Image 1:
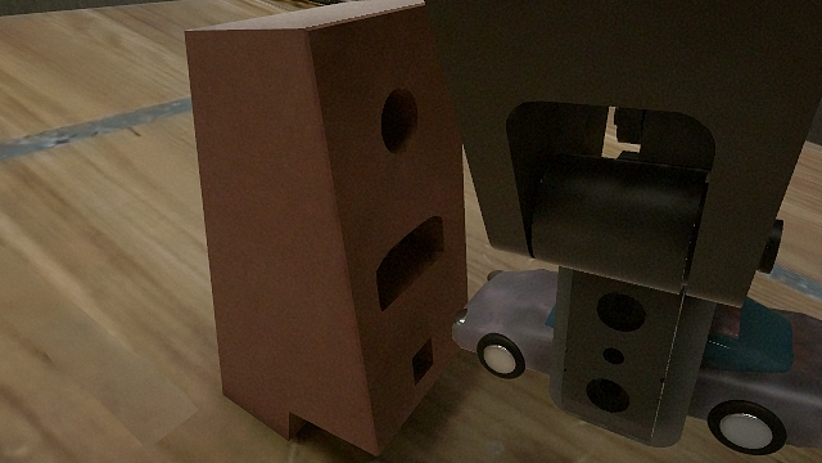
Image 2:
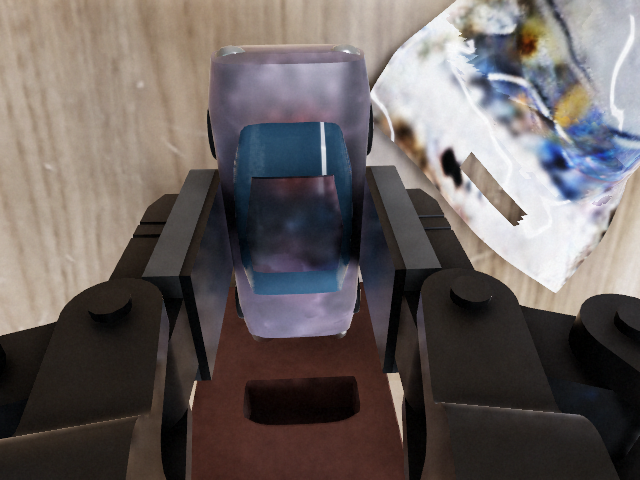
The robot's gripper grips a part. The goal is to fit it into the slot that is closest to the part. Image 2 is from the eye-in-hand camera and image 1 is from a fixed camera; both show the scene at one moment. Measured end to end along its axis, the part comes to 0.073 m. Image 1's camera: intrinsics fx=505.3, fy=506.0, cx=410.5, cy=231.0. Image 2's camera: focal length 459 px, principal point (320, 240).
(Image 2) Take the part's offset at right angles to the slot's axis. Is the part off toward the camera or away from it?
away
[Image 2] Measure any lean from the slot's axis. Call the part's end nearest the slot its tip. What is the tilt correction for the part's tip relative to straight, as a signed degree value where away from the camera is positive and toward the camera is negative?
-4°
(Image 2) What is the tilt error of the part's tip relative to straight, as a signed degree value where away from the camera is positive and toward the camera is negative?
+4°
